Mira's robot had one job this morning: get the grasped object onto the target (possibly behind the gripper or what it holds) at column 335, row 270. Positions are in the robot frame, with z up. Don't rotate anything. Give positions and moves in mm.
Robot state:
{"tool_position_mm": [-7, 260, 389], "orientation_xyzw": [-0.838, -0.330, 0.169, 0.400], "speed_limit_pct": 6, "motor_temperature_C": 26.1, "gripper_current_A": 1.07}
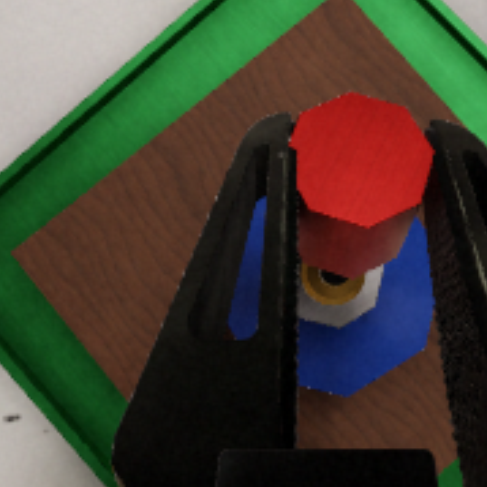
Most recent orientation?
[-0.838, -0.330, 0.169, 0.400]
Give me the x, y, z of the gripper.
[-7, 260, 389]
